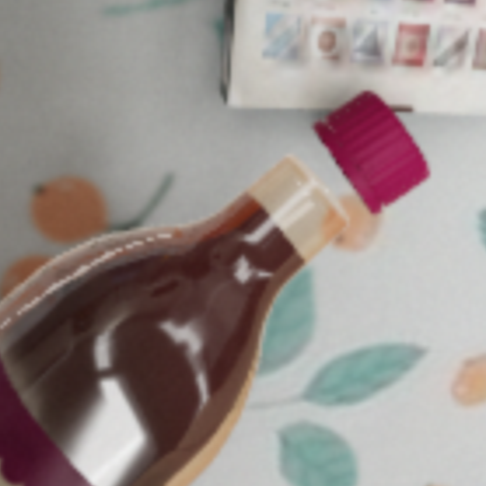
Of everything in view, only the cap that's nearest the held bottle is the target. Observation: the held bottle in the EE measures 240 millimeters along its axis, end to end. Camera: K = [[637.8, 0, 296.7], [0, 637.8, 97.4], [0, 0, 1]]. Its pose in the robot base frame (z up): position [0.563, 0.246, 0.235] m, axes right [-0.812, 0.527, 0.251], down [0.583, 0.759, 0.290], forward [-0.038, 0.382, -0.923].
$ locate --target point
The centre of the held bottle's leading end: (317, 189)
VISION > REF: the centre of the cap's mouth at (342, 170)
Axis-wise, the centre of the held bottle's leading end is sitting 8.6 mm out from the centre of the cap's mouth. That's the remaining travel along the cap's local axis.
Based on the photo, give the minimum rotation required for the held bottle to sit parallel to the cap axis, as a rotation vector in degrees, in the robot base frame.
[0, 14, 0]
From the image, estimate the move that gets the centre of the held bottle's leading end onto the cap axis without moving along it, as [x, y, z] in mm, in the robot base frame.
[-0.1, 2.2, -4.3]
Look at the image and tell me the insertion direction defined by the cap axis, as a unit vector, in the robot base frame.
[-1.00, 0.00, 0.01]
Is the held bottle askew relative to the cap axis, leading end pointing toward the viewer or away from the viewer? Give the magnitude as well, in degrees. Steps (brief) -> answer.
If it were straight, the held bottle would be seen about 92° from end-on
It's seen about 79° from end-on
Its back end leans 92 - 79 = 13° toward the viewer, so its leading end points away from the viewer
Final answer: 13° away
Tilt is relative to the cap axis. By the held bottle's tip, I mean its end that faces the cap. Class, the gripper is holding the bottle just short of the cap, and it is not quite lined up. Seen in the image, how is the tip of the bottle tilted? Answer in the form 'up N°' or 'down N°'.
up 7°
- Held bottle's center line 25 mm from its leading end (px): (249, 252)
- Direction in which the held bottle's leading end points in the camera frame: [0.73, -0.63, 0.25]
